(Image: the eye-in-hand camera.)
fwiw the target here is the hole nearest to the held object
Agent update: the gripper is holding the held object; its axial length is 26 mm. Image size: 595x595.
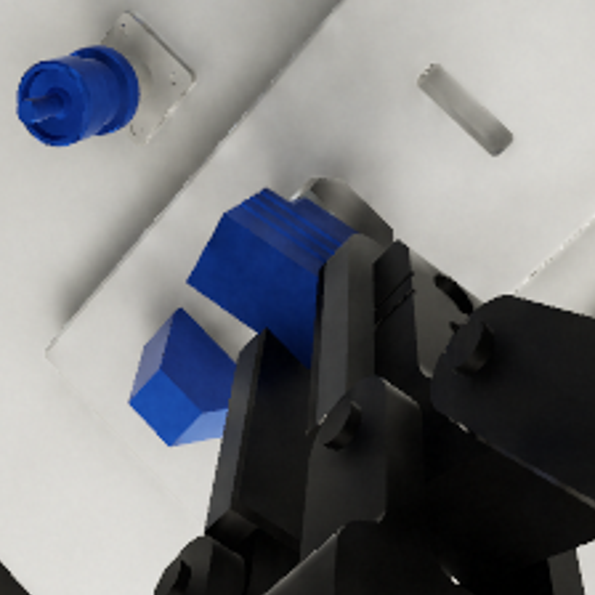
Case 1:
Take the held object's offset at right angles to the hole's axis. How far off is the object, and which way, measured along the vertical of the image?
1.8 mm toward the bottom
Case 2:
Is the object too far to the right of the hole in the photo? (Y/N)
N
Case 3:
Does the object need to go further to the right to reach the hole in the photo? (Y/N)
Y
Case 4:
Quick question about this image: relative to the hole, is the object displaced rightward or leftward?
It's displaced leftward.
